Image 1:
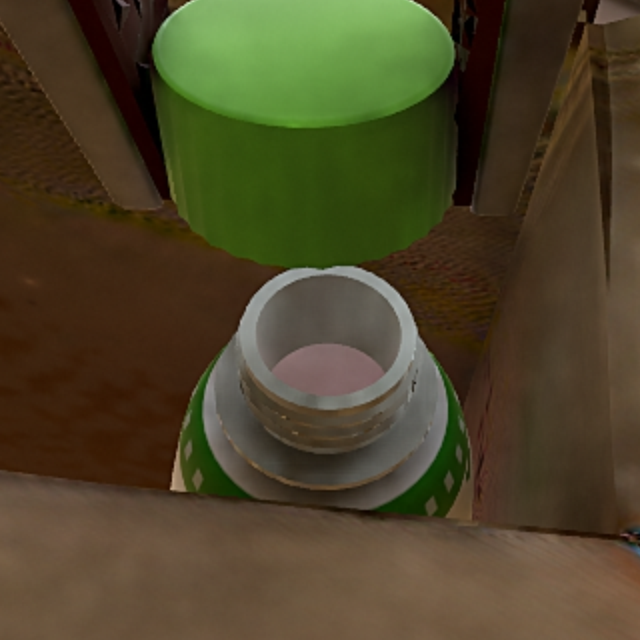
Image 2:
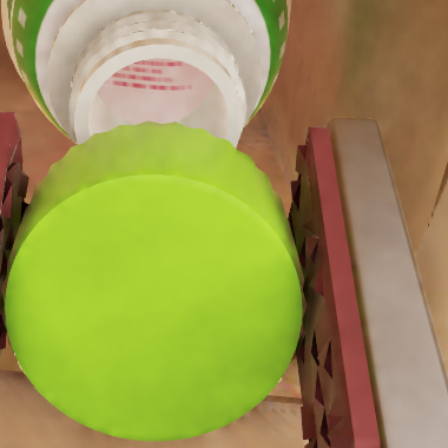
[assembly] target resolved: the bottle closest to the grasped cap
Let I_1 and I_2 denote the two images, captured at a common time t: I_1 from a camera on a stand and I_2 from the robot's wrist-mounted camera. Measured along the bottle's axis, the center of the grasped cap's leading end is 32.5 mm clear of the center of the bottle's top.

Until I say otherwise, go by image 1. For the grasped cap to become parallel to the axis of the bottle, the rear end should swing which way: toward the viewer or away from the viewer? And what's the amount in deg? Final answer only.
12.2 deg toward
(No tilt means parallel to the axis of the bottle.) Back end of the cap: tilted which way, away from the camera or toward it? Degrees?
Away from the camera, 12.2°
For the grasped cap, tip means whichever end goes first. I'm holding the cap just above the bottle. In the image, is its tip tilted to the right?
Yes
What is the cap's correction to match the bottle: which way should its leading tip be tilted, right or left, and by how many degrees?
Left, 3.1 degrees
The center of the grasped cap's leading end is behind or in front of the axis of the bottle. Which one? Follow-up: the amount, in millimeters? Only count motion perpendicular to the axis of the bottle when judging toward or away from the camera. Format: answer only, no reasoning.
0.0 mm
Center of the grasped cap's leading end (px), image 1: [316, 177]
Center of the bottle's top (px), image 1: [329, 332]
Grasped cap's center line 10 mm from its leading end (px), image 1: [310, 97]
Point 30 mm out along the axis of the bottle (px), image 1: [332, 192]
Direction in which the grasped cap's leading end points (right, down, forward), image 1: [-0.08, 0.67, 0.74]
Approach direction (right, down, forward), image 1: [-0.15, 0.50, 0.85]
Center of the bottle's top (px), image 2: [158, 123]
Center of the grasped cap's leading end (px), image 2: [155, 252]
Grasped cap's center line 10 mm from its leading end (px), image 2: [153, 289]
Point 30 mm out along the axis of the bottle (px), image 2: [169, 239]
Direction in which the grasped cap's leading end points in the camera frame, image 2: [0.04, -0.35, 0.94]
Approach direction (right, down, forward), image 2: [-0.02, -0.54, 0.84]
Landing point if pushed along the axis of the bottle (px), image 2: [146, 123]
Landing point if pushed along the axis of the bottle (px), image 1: [316, 332]
